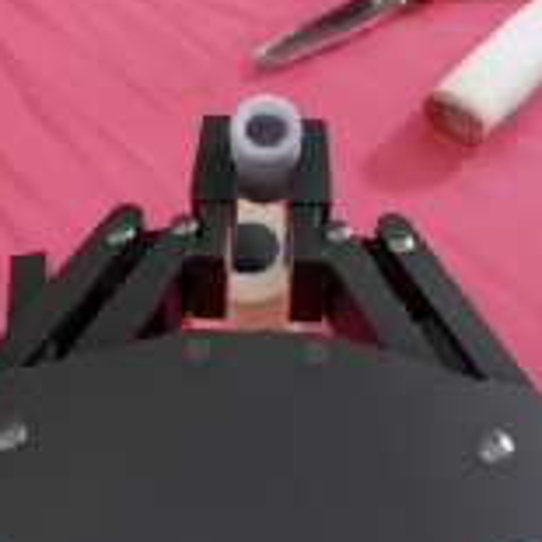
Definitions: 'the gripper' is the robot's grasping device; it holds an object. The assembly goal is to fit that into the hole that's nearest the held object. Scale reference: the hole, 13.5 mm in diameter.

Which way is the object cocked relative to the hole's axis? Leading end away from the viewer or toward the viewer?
away
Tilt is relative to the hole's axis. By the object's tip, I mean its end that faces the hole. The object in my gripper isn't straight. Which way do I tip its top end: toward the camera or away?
Away from the camera.
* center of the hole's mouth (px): [249, 247]
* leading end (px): [263, 176]
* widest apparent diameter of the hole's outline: 61 px
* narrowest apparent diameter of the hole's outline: 52 px
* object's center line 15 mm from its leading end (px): [264, 148]
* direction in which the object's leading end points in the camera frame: [-0.05, 0.44, 0.90]
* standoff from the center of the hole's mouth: 24.4 mm
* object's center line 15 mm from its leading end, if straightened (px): [265, 124]
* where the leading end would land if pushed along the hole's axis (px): [260, 246]
